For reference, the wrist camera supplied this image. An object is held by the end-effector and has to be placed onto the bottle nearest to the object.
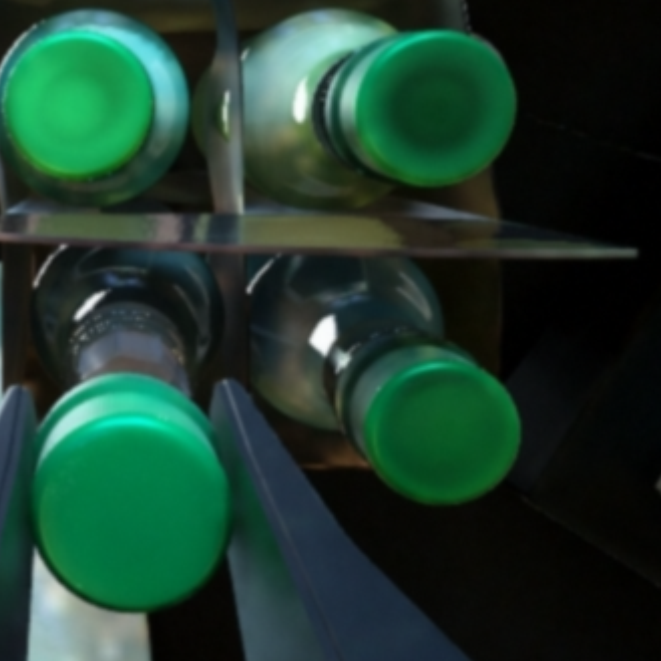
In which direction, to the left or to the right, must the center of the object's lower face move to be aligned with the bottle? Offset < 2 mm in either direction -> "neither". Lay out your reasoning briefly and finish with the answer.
Leading end at (125, 461), bottle at (129, 406)
Gap along the axis ≈ 28.5 mm
Pushed straight on, it lands at (123, 398)
Its miss has a component of 5.8 px to the left
Scale that way ≈ 5.82 px/mm
Offset = 5.8 / 5.82 = 1.0 mm
Answer: neither

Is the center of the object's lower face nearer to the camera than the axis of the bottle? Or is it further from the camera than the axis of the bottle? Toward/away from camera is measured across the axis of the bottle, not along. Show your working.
Leading end at (125, 461), bottle at (129, 406)
Gap along the axis ≈ 28.5 mm
Pushed straight on, it lands at (123, 398)
Its miss has a component of 8.2 px nearer to the camera
Scale that way ≈ 5.63 px/mm
Offset = 8.2 / 5.63 = 1.5 mm
Answer: nearer

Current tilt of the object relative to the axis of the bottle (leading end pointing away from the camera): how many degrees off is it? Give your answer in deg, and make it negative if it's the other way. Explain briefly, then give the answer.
If it were straight, the object would be seen about 22° from end-on
It's seen about 19° from end-on
Its rear end leans 22 - 19 = 3° nearer to the camera, so its leading end points further from the camera
Answer: 3

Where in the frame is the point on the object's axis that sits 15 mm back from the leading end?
(129, 502)

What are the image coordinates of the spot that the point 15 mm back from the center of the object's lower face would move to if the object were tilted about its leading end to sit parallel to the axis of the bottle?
(126, 507)

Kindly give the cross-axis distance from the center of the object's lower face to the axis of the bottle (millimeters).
1.8 mm
